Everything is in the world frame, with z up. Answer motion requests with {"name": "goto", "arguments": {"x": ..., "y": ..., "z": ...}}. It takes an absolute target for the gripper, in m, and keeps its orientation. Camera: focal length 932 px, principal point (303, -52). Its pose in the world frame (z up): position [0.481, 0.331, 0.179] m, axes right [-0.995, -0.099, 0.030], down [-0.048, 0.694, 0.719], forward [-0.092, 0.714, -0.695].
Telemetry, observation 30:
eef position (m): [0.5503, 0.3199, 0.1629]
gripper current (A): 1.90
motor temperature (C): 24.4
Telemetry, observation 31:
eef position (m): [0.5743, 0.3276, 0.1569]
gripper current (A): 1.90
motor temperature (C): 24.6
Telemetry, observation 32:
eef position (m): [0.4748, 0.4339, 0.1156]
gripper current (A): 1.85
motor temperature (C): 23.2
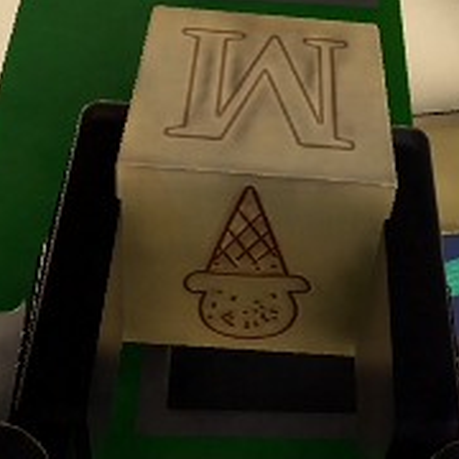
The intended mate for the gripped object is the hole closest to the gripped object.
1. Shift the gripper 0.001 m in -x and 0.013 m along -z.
{"name": "goto", "arguments": {"x": 0.4738, "y": 0.4339, "z": 0.1026}}
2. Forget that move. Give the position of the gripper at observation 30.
[0.5503, 0.3199, 0.1629]
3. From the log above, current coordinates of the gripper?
[0.4748, 0.4339, 0.1156]
